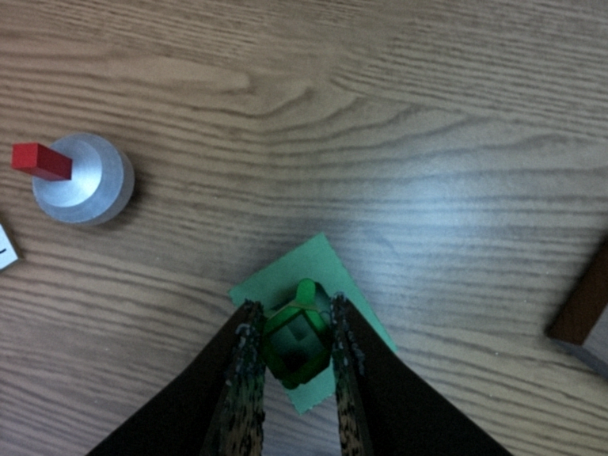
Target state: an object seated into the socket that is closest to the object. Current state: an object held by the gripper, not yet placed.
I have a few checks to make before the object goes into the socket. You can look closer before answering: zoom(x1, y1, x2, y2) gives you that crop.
zoom(220, 240, 390, 410)
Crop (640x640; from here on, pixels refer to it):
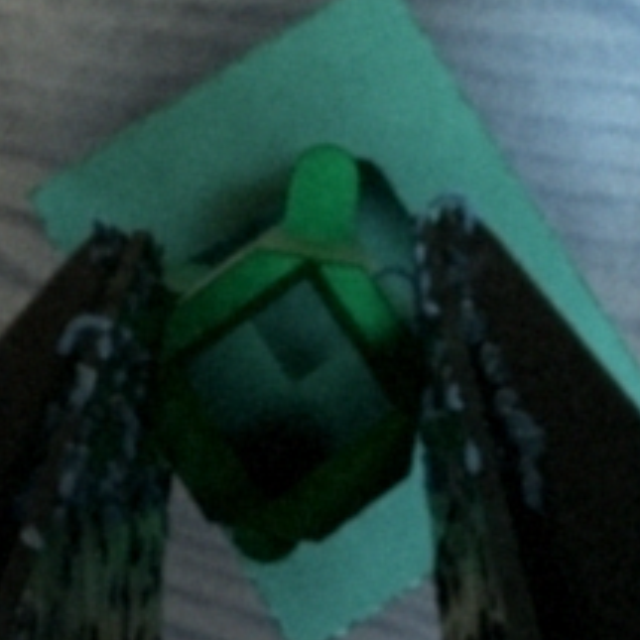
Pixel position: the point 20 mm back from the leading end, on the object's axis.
(299, 338)
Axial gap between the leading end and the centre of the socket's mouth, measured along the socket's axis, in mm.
Hard to tell when looking along the axis: about 2 to 17 mm. A side view would settle it.
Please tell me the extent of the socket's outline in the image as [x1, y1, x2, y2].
[147, 145, 510, 520]
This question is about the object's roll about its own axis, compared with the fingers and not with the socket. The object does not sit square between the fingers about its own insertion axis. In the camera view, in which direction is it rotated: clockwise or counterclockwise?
Counterclockwise
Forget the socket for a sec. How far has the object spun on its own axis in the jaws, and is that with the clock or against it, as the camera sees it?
32.2 degrees against the clock
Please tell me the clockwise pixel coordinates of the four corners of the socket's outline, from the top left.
(147, 286), (367, 145), (510, 372), (285, 520)
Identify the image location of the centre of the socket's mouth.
(327, 329)
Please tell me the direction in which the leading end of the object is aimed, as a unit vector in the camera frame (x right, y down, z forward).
[0.02, 0.17, 0.98]
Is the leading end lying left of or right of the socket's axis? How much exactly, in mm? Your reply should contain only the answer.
2.2 mm left
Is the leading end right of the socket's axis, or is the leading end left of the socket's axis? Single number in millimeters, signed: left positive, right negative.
2.2
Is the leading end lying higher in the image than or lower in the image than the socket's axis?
Higher
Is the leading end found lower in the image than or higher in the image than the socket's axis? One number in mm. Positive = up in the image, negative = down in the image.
2.9
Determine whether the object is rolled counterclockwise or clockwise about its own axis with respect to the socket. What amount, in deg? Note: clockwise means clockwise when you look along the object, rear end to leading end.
3.0° counterclockwise
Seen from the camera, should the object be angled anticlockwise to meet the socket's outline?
No
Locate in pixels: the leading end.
(305, 312)
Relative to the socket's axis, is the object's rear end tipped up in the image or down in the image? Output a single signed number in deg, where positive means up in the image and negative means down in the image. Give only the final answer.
2.1
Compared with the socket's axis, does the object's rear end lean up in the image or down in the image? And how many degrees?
2.1° up
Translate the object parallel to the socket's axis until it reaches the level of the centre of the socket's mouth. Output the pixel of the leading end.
(307, 301)
